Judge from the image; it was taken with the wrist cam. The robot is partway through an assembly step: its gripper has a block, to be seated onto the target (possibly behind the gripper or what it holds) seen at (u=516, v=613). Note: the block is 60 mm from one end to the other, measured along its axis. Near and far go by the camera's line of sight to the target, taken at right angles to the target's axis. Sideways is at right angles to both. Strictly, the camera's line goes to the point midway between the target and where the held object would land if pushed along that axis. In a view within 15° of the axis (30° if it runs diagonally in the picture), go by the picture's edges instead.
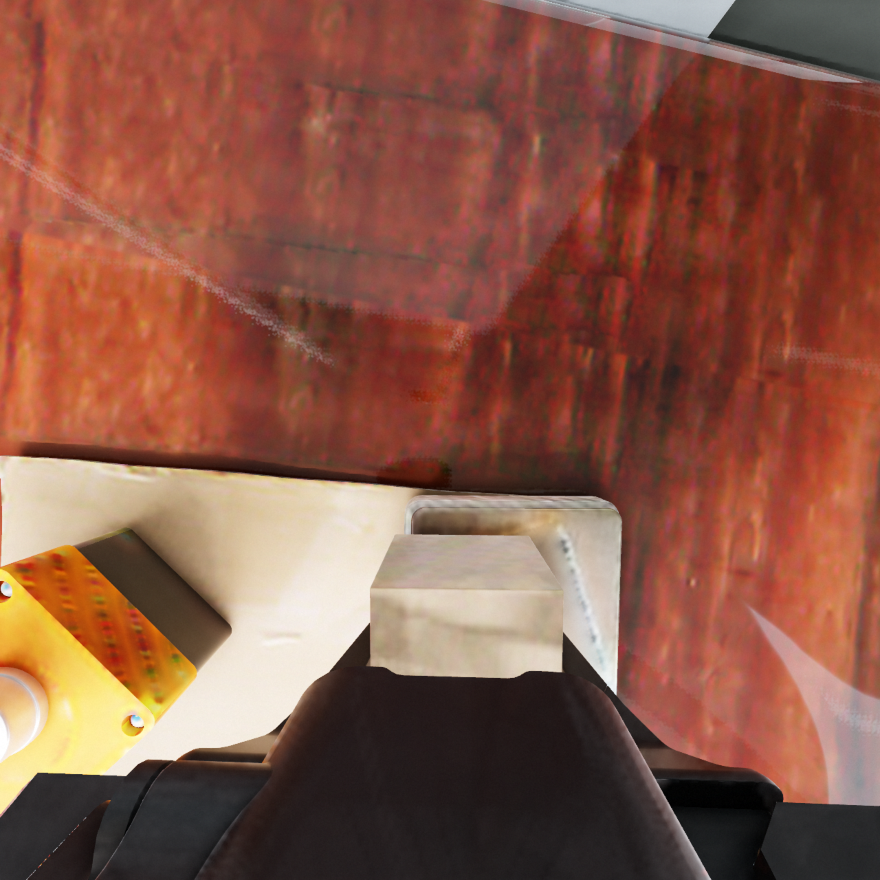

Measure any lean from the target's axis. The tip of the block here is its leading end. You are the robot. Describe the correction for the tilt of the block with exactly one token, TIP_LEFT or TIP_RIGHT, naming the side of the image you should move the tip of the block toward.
TIP_LEFT
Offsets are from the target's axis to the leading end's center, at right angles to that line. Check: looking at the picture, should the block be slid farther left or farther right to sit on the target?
Farther right
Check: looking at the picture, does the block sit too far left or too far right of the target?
Too far left
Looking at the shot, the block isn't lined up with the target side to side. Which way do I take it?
Right
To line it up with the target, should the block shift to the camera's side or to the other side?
the other side
